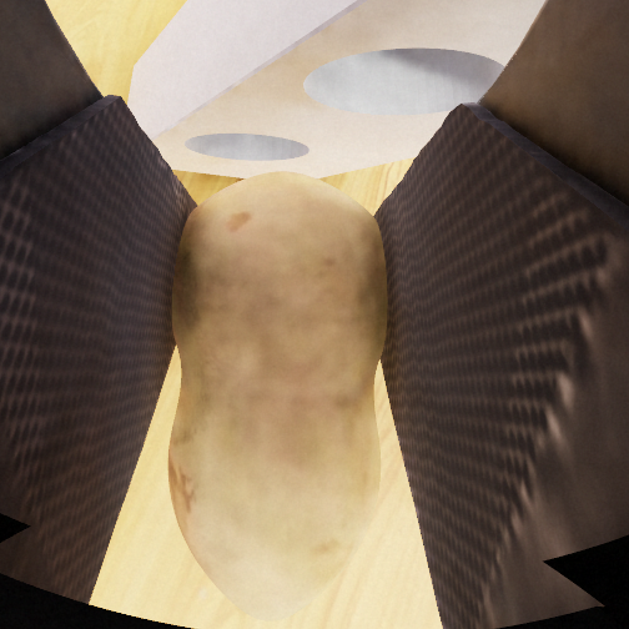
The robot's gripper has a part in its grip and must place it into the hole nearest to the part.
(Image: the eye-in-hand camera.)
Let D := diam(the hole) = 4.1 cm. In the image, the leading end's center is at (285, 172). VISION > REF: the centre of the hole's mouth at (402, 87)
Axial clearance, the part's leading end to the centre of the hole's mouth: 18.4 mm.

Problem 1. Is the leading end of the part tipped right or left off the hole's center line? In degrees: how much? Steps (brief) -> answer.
Leading end at (285, 172)
50 mm back along its center line: (271, 523)
If it were straight, that would be at (273, 522)
The difference has a component of 1.6 px left
At about 6.84 px/mm, that's 1.6 / 6.84 = 0.2 mm
Its tail end leans asin(0.2 / 50) = 0° that way
Answer: 0°
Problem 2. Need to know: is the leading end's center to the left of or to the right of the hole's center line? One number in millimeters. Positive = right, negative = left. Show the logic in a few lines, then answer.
Leading end at (285, 172), hole at (402, 87)
Gap along the axis ≈ 18.4 mm
Pushed straight in, it lands at (289, 80)
Its miss has a component of 113.7 px left
Scale that way ≈ 4.92 px/mm
Offset = 113.7 / 4.92 = 23.1 mm
Answer: -23.1
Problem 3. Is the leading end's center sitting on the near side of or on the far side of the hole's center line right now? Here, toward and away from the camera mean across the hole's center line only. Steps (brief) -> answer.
Leading end at (285, 172), hole at (402, 87)
Gap along the axis ≈ 18.4 mm
Pushed straight in, it lands at (289, 80)
Its miss has a component of 8.2 px to the near side
Scale that way ≈ 1.64 px/mm
Offset = 8.2 / 1.64 = 5.0 mm
Answer: near side
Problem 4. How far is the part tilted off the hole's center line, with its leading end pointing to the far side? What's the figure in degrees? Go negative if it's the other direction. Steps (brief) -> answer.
Leading end at (285, 172)
50 mm back along its center line: (271, 523)
If it were straight, that would be at (273, 522)
The difference has a component of 1.3 px to the near side
At about 3.33 px/mm, that's 1.3 / 3.33 = 0.4 mm
Its tail end leans asin(0.4 / 50) = 0° that way
Answer: 0
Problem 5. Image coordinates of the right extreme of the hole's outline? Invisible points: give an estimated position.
(506, 87)
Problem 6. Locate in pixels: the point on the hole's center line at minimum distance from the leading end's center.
(408, 179)
